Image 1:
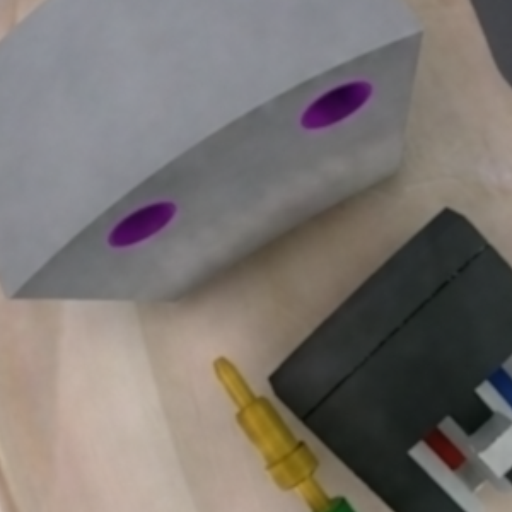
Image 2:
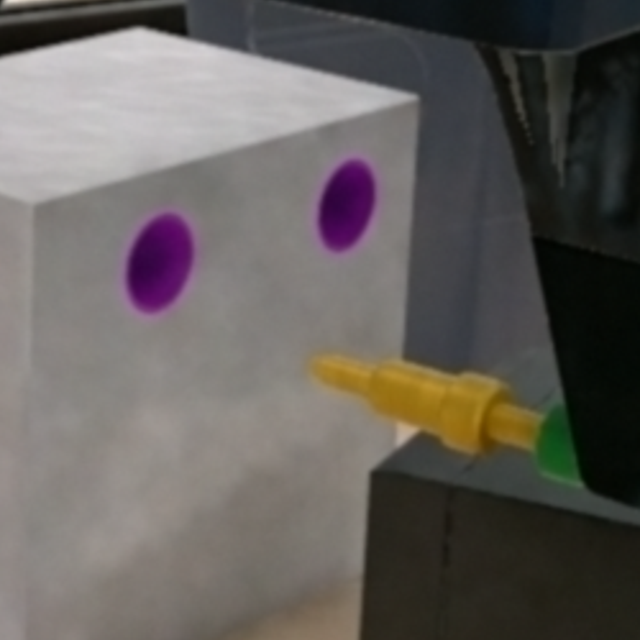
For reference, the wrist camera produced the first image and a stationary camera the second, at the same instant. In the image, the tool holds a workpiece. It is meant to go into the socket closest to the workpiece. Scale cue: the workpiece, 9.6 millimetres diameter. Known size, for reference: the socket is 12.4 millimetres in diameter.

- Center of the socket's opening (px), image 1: (142, 225)
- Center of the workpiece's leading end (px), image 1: (217, 359)
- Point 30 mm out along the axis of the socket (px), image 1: (216, 365)
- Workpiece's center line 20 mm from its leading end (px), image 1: (276, 444)
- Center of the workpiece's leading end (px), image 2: (311, 365)
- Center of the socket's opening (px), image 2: (159, 263)
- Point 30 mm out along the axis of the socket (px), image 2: (330, 317)
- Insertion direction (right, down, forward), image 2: [-0.74, -0.25, 0.63]
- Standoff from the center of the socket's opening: 28.6 mm
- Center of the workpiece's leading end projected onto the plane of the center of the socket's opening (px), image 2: (150, 312)
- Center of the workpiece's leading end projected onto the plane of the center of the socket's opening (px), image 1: (151, 235)
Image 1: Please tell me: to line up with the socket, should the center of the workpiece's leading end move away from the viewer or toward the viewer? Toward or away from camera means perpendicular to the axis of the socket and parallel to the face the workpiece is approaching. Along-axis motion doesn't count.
Toward
